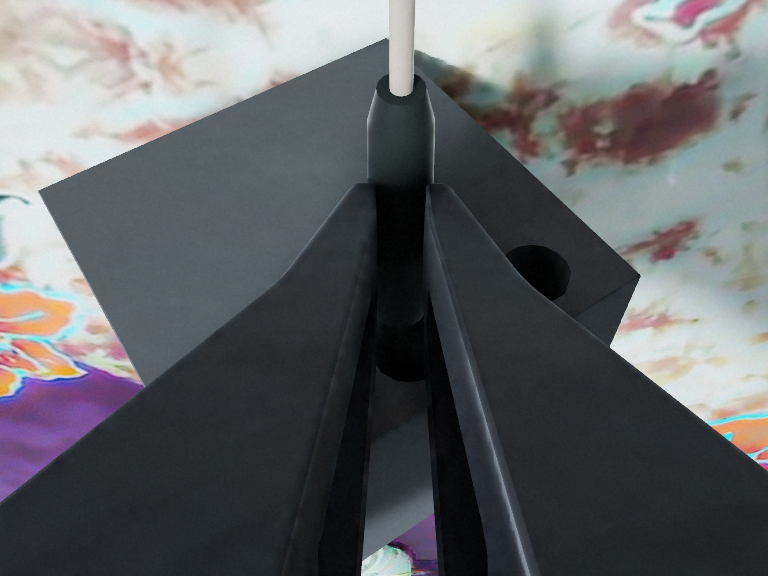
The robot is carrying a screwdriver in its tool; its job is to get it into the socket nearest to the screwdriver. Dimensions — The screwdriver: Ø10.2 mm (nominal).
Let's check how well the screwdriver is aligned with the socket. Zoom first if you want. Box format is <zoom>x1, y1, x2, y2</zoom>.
<zoom>270, 180, 550, 460</zoom>
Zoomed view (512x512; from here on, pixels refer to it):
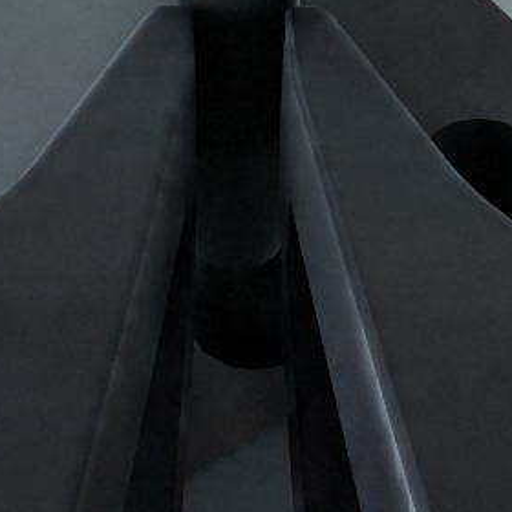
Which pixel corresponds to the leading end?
(236, 237)
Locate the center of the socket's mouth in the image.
(253, 307)
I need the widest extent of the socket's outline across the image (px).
142
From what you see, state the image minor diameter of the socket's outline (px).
121
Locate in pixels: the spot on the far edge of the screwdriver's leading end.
(236, 198)
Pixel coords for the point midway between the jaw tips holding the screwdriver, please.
(238, 71)
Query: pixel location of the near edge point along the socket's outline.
(253, 370)
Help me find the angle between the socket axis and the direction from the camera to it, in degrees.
30
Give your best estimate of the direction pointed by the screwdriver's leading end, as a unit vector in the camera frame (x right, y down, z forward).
[0.01, 0.56, 0.83]
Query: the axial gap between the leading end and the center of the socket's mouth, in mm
2
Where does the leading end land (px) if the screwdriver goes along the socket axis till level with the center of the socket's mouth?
(236, 250)
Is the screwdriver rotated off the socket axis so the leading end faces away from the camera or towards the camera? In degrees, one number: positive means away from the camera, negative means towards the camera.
1
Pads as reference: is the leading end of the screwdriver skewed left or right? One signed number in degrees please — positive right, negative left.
0
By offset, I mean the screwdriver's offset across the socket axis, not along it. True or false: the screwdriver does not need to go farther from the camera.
True
